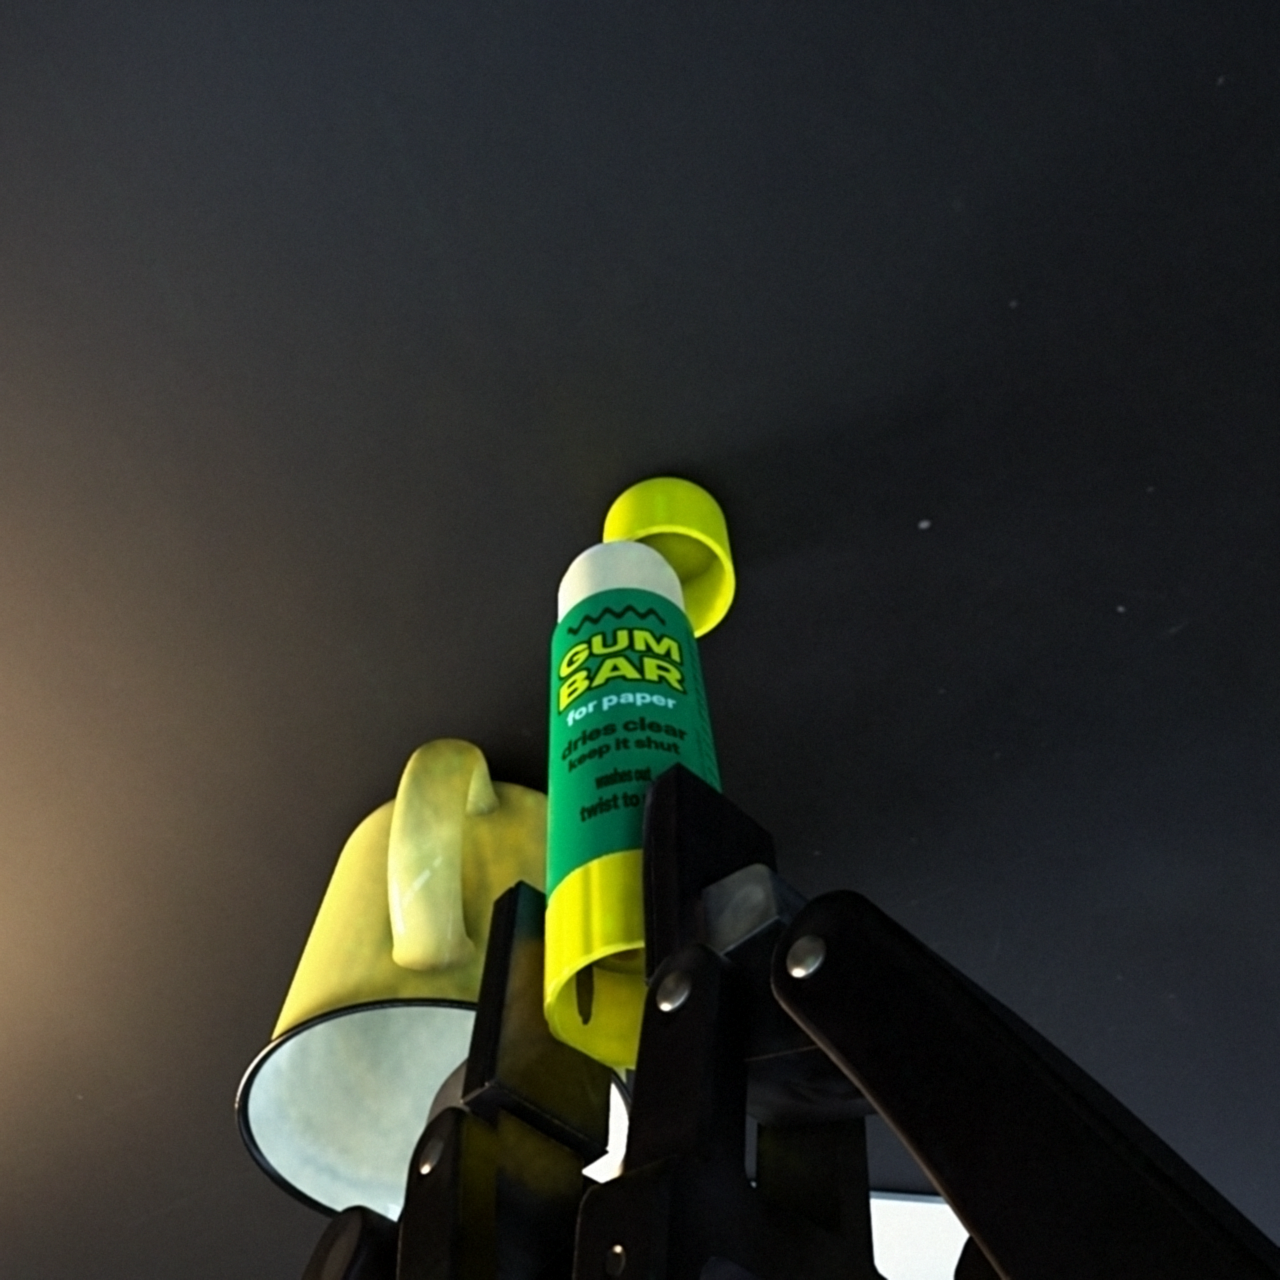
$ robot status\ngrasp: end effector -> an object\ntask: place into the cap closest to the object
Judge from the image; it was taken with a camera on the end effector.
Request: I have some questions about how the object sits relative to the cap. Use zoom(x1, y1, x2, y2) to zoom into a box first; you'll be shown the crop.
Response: zoom(360, 490, 810, 940)
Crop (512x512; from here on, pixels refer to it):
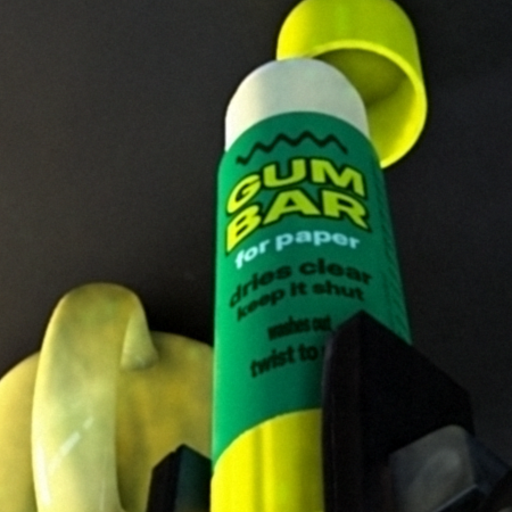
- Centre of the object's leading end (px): (295, 110)
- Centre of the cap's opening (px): (349, 110)
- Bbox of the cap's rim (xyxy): [280, 47, 418, 168]
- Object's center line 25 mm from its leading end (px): (300, 184)
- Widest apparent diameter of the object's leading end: 126 px
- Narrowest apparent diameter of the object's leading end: 106 px
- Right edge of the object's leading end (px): (358, 108)
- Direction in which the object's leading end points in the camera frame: [-0.05, -0.58, 0.82]
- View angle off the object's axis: 32 deg
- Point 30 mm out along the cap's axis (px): (352, 191)
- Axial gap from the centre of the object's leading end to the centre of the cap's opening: 3.2 mm
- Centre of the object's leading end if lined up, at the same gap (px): (349, 118)
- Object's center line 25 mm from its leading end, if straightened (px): (292, 177)
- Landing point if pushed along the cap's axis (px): (295, 102)
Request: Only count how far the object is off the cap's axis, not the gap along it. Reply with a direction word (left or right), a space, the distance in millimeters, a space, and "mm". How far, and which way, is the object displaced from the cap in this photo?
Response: left 10.7 mm
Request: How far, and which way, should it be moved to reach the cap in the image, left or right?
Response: 10.7 mm right
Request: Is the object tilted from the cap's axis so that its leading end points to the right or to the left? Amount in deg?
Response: 3 deg left
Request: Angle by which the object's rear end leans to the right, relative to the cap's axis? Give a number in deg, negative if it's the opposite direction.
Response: 3
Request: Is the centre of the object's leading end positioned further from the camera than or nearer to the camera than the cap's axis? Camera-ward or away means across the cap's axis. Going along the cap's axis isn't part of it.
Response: Nearer
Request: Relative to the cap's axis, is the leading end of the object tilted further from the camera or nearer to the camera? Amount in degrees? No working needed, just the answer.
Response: 3 deg nearer
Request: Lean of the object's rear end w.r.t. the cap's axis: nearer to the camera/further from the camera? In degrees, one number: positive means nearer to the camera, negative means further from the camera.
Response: -3
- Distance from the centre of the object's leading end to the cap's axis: 10.9 mm
